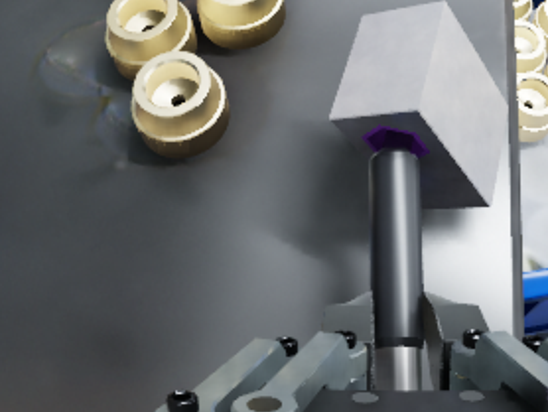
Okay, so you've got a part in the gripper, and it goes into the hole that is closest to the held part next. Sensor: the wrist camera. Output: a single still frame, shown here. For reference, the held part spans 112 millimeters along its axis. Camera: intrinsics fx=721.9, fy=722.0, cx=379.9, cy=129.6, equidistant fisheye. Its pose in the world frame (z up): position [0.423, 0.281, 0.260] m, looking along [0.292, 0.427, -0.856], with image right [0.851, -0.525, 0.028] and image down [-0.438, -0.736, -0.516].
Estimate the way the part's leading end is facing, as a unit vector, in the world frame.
[0.51, 0.86, 0.09]
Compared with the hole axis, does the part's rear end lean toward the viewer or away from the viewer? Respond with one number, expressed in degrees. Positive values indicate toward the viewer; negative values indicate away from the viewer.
-4
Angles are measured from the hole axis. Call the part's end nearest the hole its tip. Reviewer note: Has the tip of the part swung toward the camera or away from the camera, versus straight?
The tip has swung 4° toward the camera.
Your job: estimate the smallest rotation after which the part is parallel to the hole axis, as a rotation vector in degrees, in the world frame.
[-4, 4, -14]
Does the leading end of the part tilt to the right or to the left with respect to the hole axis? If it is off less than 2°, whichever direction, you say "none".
Left
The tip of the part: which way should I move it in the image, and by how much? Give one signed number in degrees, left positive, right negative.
-15°
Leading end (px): (393, 154)
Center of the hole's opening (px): (395, 144)
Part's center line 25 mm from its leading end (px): (395, 225)
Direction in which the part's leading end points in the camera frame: [-0.01, -0.90, 0.44]
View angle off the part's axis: 66°
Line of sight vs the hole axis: 60°
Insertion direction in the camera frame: [0.23, -0.83, 0.51]
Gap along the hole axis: 2.7 mm
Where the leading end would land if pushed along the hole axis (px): (395, 148)
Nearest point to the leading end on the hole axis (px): (393, 151)
